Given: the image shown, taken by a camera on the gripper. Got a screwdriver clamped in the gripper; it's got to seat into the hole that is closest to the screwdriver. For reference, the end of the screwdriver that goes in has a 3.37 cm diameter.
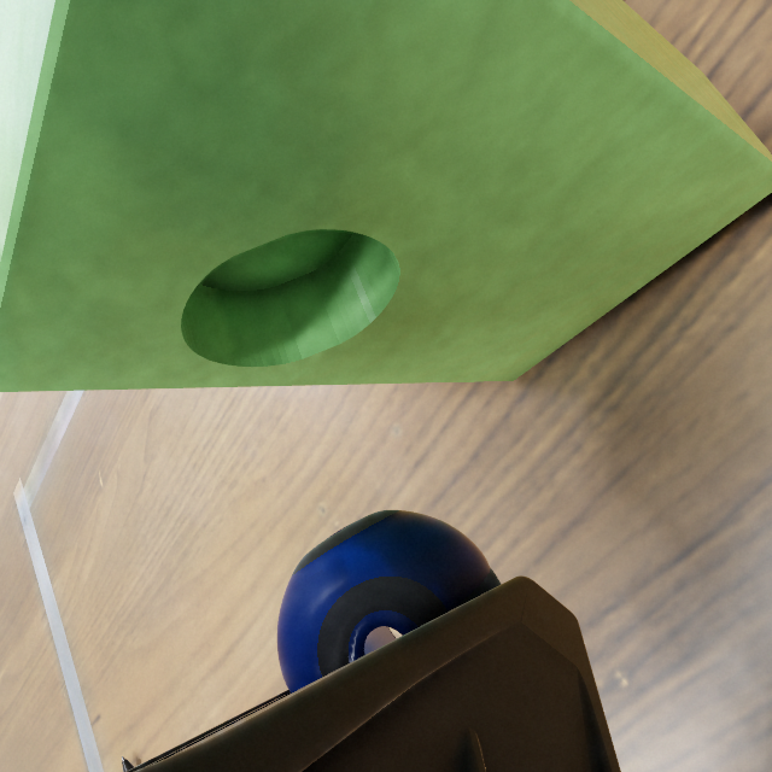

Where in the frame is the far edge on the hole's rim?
[310, 356]
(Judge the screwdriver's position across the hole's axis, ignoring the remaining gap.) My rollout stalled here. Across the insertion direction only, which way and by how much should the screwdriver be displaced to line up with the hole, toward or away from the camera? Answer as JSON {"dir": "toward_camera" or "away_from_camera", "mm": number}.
{"dir": "toward_camera", "mm": 10.5}
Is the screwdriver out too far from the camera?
Yes
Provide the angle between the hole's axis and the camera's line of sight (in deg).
58°
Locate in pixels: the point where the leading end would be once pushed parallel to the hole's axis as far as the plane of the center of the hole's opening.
[277, 347]
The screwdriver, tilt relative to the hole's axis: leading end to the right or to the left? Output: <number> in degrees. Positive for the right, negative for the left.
-10
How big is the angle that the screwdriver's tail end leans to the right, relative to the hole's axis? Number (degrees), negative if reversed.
10
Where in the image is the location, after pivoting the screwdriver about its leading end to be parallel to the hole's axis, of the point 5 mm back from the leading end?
[349, 561]
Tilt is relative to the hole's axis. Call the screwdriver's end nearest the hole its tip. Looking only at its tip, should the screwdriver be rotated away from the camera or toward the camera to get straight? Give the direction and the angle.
Away from the camera, 10°
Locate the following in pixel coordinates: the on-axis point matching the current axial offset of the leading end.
[367, 504]
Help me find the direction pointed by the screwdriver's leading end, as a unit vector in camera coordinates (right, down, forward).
[-0.51, -0.84, 0.18]
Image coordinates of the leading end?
[339, 530]
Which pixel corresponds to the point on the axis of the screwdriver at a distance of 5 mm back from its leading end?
[355, 559]
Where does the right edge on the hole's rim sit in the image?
[400, 273]
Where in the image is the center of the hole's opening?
[295, 307]
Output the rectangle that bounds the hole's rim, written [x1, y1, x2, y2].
[180, 229, 399, 366]
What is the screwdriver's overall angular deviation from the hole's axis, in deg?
14°
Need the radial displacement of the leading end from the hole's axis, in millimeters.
11.7 mm
